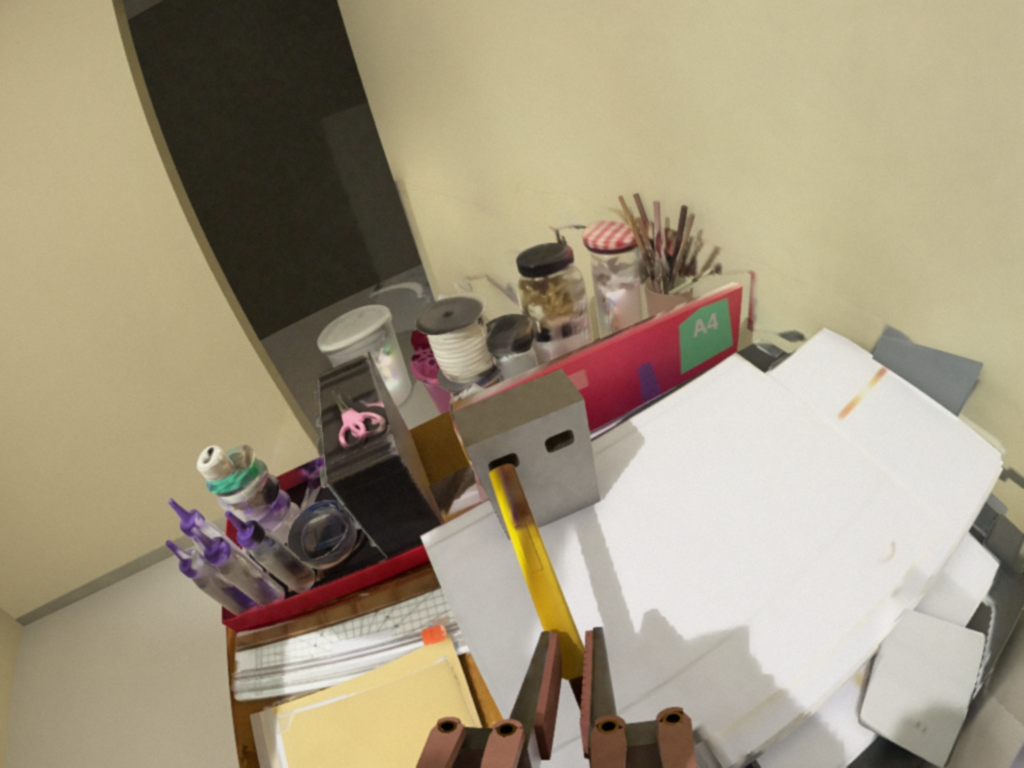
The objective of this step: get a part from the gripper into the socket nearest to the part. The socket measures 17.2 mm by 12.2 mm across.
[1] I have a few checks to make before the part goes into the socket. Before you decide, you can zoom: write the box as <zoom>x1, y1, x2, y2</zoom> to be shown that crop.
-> <zoom>430, 420, 570, 560</zoom>
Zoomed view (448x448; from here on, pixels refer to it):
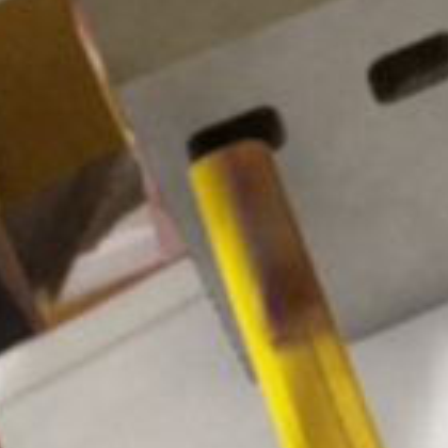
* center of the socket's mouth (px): (236, 142)
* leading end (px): (227, 153)
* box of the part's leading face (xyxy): [188, 132, 265, 174]
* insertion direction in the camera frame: [-0.30, -0.54, 0.79]
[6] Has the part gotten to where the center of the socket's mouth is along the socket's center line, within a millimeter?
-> no
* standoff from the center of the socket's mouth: 9.4 mm
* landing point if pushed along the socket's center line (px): (211, 116)
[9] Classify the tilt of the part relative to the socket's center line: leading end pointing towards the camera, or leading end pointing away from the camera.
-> towards
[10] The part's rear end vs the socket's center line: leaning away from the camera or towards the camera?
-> away
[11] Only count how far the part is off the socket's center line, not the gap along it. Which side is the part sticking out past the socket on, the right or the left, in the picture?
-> left
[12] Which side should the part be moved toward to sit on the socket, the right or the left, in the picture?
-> right
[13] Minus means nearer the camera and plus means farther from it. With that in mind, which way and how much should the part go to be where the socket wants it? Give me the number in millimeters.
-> +8.4 mm
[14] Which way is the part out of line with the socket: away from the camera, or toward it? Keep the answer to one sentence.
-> It is out of line toward the camera.
